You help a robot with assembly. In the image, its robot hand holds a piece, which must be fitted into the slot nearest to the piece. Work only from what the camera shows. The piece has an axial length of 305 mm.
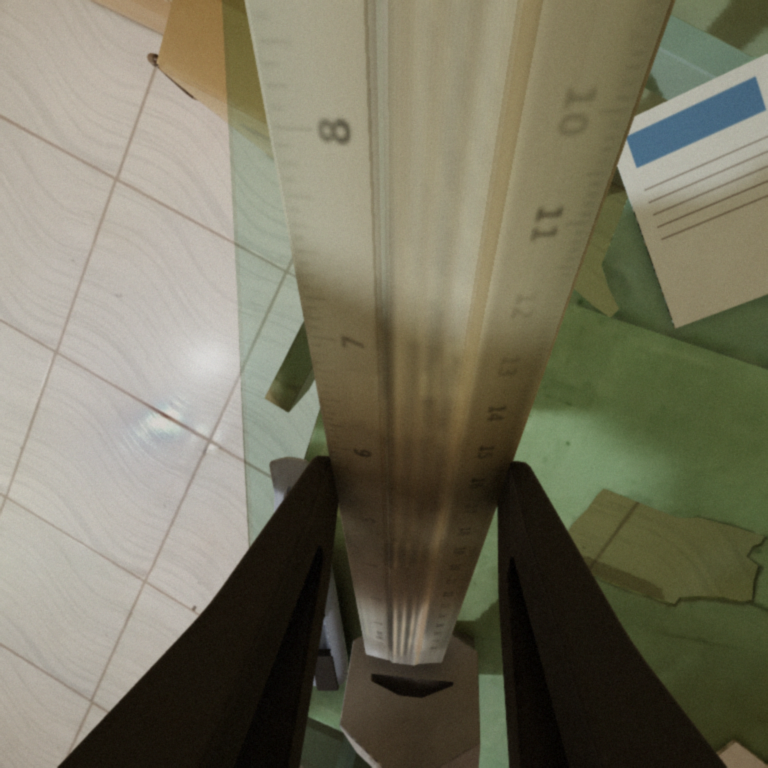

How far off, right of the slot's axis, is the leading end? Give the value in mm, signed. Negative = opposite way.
-0.4
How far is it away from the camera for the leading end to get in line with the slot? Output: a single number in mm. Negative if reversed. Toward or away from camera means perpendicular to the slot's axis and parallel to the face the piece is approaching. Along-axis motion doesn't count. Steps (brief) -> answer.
Leading end at (403, 660), slot at (411, 687)
Gap along the axis ≈ 16.0 mm
Pushed straight in, it lands at (406, 673)
Its miss has a component of 14.4 px farther from the camera
Scale that way ≈ 2.62 px/mm
Offset = 14.4 / 2.62 = 5.5 mm
Answer: -5.5
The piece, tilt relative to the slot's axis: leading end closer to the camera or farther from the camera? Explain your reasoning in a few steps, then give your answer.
If it were straight, the piece would be seen about 19° from end-on
It's seen about 11° from end-on
Its rear end leans 19 - 11 = 8° closer to the camera, so its leading end points farther from the camera
Answer: farther
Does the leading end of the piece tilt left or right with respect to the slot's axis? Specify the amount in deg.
left, 4°
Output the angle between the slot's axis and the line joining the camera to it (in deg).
16°
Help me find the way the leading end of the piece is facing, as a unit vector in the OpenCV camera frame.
[0.02, 0.67, 0.74]
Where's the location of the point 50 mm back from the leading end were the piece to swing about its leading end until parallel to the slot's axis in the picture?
(390, 607)
